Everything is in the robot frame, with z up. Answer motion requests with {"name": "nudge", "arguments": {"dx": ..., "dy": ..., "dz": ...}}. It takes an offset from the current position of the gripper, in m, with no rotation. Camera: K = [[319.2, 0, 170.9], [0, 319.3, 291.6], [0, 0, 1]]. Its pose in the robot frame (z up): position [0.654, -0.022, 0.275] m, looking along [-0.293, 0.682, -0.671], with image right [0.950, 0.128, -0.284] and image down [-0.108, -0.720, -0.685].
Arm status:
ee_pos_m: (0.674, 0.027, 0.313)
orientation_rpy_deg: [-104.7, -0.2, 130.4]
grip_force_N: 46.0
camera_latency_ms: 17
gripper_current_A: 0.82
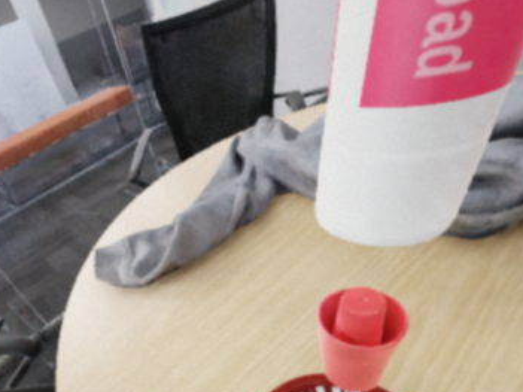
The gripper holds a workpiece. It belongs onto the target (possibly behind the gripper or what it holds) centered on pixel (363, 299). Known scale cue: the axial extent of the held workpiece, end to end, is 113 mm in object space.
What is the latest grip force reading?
46.0 N

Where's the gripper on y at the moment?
0.027

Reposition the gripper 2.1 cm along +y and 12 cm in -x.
{"name": "nudge", "arguments": {"dx": -0.120, "dy": 0.021, "dz": 0.000}}
